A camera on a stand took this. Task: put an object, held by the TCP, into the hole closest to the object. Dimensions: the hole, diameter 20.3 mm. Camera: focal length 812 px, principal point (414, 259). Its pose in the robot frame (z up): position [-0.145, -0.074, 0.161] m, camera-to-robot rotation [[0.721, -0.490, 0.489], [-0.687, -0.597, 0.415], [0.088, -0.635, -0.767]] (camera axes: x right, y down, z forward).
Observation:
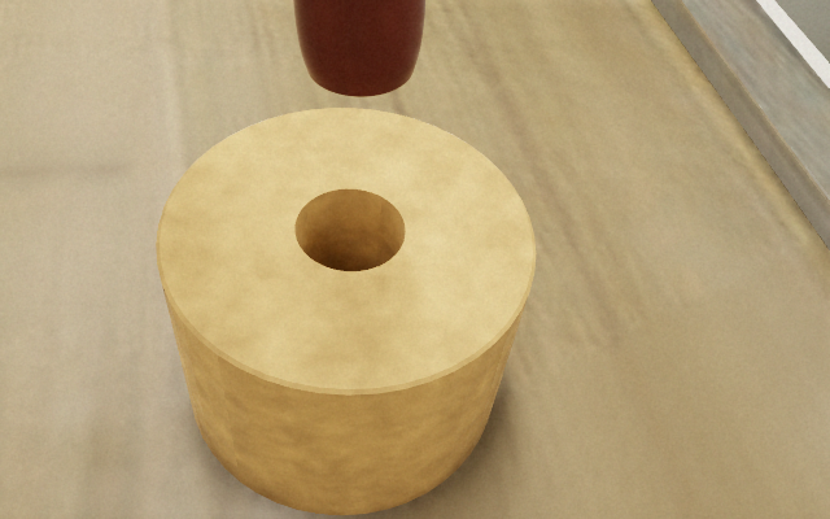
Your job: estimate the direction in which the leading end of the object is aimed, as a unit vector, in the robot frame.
[-0.02, -0.09, -1.00]

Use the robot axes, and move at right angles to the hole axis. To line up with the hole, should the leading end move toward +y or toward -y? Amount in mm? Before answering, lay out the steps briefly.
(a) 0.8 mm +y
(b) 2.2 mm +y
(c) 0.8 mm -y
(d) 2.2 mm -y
Move to the right ≈ -0.5 mm, along [0.74, -0.68, 0.00]
Move away from the viewer ≈ -1.6 mm, along [0.68, 0.74, 0.00]
y: -0.5 × -0.68 + -1.6 × 0.74 = -0.8 mm
So: c

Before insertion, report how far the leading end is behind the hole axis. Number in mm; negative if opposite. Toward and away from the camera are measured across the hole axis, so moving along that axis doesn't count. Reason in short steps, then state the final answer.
Leading end at (360, 68), hole at (350, 228)
Gap along the axis ≈ 35.0 mm
Pushed straight in, it lands at (353, 222)
Its miss has a component of 6.6 px away from the viewer
Scale that way ≈ 4.02 px/mm
Offset = 6.6 / 4.02 = 1.6 mm
So: 1.6

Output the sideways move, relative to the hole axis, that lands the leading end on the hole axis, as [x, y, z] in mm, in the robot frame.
[-1.5, -0.8, 0.0]

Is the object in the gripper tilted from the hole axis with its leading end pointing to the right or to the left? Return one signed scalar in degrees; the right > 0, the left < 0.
3

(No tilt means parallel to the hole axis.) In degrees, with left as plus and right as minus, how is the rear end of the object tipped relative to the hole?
+3°

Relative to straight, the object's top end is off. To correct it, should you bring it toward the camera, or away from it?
toward

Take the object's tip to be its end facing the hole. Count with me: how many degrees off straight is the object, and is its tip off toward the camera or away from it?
5 degrees, toward the camera.
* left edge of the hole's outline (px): (294, 225)
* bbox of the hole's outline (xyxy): [295, 189, 405, 271]
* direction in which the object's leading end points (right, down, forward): [-0.04, 0.70, 0.72]
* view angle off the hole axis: 42 degrees
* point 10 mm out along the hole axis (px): (352, 190)
